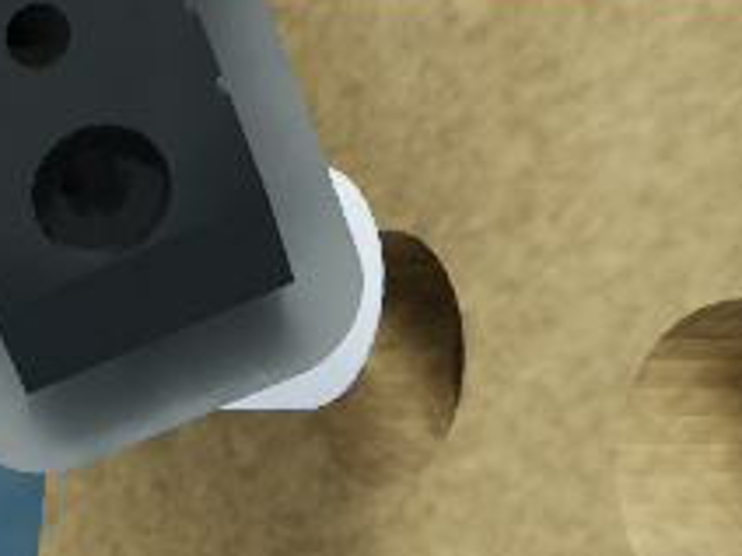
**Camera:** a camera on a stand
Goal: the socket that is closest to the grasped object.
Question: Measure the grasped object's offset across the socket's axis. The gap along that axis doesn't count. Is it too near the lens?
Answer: Yes
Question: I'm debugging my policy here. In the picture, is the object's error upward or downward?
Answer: Upward
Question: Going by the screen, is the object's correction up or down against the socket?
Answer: The correction is down on the screen.
